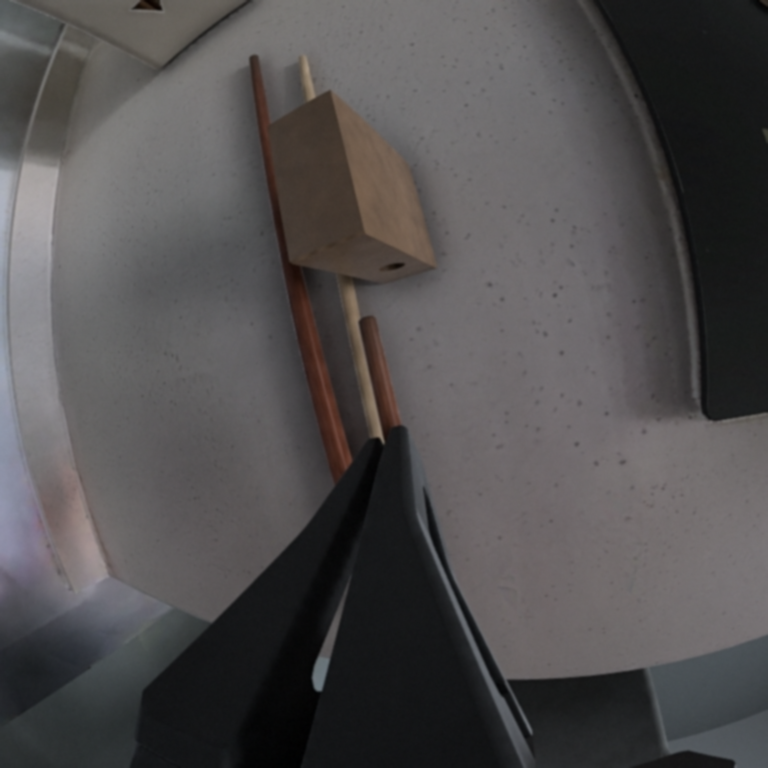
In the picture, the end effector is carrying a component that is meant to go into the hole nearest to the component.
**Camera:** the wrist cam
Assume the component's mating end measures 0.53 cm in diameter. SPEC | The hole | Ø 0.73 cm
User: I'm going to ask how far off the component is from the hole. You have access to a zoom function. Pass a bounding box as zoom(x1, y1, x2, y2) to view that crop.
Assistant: zoom(270, 240, 500, 470)
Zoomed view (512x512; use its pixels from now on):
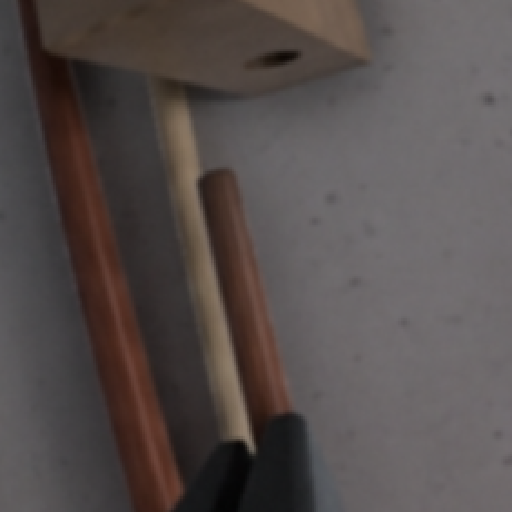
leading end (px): [214, 172]
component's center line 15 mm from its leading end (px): [243, 301]
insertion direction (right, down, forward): [-0.22, -0.97, -0.06]
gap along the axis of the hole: 12.5 mm
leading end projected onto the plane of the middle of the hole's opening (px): [190, 67]
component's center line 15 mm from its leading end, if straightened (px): [243, 301]
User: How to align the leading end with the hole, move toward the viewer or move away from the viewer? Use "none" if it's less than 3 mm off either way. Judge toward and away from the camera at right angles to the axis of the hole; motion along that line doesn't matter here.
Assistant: away
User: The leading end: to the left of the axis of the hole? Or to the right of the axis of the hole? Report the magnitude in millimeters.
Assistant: 9.5 mm left
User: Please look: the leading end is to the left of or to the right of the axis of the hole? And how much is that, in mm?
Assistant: 9.5 mm left
